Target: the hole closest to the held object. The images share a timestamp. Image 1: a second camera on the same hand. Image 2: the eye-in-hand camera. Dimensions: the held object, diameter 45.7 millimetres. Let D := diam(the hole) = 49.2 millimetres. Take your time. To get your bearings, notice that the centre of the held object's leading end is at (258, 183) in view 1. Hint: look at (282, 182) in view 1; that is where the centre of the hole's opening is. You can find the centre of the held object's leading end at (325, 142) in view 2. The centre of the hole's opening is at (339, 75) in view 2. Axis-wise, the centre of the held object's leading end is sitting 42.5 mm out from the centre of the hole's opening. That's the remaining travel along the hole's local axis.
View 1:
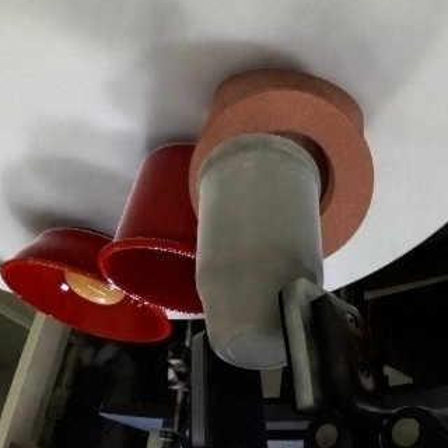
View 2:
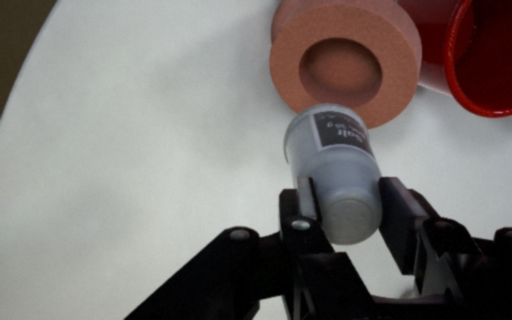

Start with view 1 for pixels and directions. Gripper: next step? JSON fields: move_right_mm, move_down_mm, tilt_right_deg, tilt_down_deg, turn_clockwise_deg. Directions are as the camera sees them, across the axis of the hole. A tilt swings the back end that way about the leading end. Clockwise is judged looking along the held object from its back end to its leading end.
{"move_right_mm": 11.7, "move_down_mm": 8.6, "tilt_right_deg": 1, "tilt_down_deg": -27, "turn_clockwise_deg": 0}
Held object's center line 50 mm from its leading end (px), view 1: (259, 287)
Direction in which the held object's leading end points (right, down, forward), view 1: [-0.02, -0.50, 0.87]
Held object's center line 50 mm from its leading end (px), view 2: (338, 190)
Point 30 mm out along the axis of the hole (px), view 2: (327, 107)
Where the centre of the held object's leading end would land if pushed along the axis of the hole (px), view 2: (341, 95)
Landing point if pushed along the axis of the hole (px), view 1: (257, 164)
